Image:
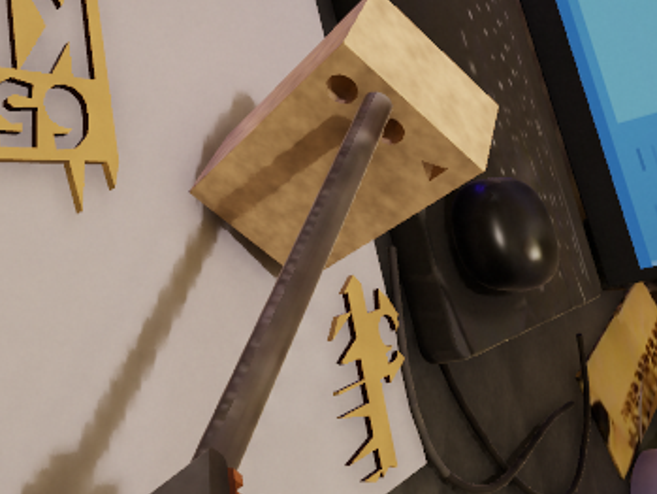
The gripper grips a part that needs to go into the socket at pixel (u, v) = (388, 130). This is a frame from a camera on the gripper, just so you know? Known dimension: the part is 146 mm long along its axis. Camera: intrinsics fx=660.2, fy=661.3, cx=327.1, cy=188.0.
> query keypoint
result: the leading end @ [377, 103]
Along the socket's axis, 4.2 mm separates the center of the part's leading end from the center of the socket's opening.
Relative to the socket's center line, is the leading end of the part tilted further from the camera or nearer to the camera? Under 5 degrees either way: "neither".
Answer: Nearer
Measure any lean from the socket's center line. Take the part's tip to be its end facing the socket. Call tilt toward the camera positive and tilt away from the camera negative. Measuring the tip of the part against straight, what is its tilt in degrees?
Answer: +8°
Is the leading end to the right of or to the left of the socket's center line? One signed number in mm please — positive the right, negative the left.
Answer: -5.2
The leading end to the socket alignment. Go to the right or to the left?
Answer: Right
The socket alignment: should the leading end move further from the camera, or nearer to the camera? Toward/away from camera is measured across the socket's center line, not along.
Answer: Further
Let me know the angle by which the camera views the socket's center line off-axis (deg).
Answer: 39
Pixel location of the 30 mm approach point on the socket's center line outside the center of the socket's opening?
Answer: [358, 204]
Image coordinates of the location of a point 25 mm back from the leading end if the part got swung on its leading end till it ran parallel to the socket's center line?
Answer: [351, 164]
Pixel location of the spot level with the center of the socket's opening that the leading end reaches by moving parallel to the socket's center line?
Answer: [381, 94]
